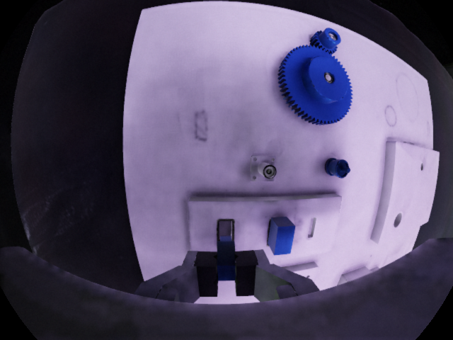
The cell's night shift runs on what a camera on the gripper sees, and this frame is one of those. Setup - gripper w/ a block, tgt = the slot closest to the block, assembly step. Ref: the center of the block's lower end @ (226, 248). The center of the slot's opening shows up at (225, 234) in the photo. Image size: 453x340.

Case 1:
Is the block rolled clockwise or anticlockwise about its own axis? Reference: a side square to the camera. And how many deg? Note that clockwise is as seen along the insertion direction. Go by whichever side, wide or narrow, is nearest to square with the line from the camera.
0°
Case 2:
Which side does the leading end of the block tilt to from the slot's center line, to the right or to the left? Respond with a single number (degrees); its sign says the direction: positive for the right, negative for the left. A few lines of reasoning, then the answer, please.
Leading end at (226, 248)
20 mm back along its center line: (226, 266)
If it were straight, that would be at (227, 268)
The difference has a component of 0.8 px to the left
At about 2.0 px/mm, that's 0.8 / 2.0 = 0.4 mm
Its back end leans asin(0.4 / 20) = 1° that way, so its leading end points to the right
So: 1
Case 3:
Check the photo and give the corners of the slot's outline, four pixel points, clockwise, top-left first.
(218, 221), (232, 221), (231, 246), (219, 247)
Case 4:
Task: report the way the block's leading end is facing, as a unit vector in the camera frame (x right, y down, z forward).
[-0.02, -0.07, 1.00]
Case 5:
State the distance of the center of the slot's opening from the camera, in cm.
12.3 cm
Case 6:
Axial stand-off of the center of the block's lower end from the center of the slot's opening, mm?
16.5 mm
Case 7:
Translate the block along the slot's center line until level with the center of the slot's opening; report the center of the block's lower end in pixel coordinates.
(225, 235)
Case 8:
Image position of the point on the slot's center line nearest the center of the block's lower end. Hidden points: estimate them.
(226, 247)
